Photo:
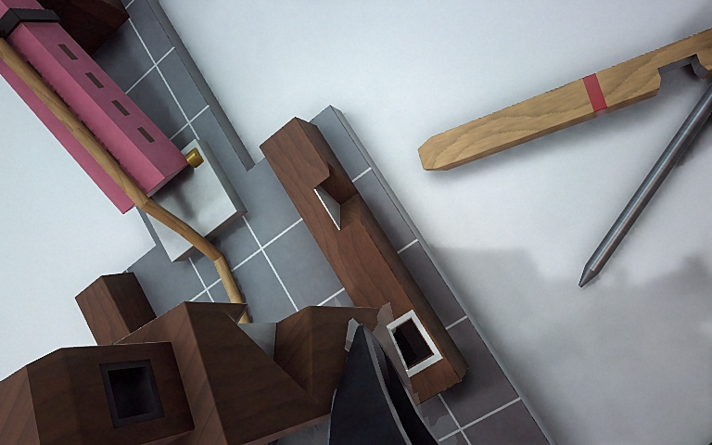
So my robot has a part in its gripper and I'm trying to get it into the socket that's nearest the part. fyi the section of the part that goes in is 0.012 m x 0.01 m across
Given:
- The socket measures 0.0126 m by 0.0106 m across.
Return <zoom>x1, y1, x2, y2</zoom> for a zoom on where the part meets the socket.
<zoom>310, 255, 500, 445</zoom>
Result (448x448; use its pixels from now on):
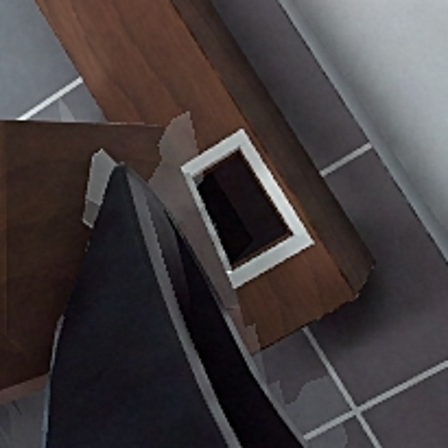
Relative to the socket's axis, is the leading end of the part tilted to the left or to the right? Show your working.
Leading end at [185, 236]
30 mm back along its center line: [69, 257]
If it were straight, that would be at [94, 313]
The difference has a component of 26.9 px to the left
At about 9.83 px/mm, that's 26.9 / 9.83 = 2.7 mm
Its tail end leans asin(2.7 / 30) = 5° that way, so its leading end points to the right
So: right
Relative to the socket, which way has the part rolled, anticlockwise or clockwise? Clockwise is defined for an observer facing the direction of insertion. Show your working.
Across its leading end, its midline runs from [167, 194] to [203, 279]
Matched to the socket, that would run from [164, 196] to [206, 278]
So it's rolled about 5° clockwise
So: clockwise
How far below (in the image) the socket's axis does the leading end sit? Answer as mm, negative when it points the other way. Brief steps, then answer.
Leading end at [185, 236], socket at [231, 212]
Gap along the axis ≈ 27.7 mm
Pushed straight in, it lands at [242, 188]
Its miss has a component of 25.0 px toward the top of the picture
Scale that way ≈ 7.18 px/mm
Offset = 25.0 / 7.18 = 3.5 mm
So: -3.5
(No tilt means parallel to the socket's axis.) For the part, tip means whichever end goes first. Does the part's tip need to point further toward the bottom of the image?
No
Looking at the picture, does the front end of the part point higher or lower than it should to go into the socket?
lower
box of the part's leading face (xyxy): [137, 179, 235, 294]
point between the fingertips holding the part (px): [56, 230]
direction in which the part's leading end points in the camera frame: [0.42, 0.16, 0.89]
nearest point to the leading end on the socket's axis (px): [173, 264]
